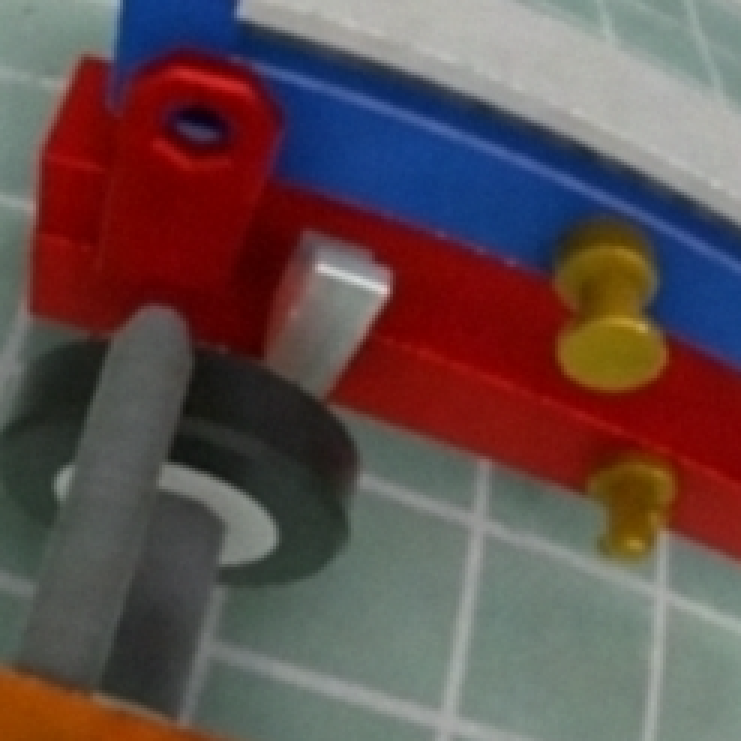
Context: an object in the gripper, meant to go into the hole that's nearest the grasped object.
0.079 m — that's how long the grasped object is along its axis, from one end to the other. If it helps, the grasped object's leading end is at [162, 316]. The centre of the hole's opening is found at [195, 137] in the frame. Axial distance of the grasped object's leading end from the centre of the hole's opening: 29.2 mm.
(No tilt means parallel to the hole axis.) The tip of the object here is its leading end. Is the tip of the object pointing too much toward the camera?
Yes
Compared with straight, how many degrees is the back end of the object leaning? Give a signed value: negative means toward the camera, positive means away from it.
+9°
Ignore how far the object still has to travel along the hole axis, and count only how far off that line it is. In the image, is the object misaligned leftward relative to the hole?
No
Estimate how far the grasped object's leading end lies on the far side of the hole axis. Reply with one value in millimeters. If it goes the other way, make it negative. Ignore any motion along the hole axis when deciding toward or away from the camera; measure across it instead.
-2.6
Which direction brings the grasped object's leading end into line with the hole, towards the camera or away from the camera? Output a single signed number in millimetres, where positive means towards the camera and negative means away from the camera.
-2.6
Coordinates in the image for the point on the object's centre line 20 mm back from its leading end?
[106, 505]
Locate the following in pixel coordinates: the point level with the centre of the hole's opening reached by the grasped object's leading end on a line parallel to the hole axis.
[212, 126]
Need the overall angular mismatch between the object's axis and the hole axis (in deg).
9
